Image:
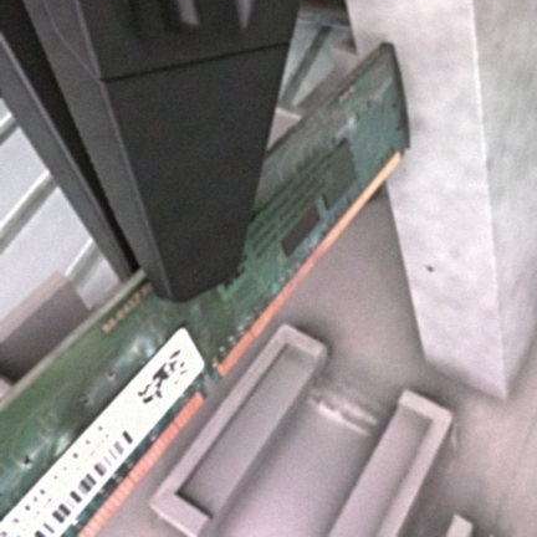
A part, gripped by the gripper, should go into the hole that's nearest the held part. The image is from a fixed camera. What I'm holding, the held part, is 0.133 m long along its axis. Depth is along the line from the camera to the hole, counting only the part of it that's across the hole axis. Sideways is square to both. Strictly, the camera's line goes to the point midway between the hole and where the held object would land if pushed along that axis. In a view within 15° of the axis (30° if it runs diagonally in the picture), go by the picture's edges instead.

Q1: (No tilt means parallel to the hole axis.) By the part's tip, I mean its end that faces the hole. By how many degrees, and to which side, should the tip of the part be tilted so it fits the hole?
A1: 1.8° to the left

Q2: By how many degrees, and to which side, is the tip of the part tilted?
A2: 1.8° to the right

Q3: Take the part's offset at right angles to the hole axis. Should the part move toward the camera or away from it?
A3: away

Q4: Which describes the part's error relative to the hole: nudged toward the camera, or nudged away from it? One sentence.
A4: It's nudged toward the camera.

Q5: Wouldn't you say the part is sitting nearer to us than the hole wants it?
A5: Yes
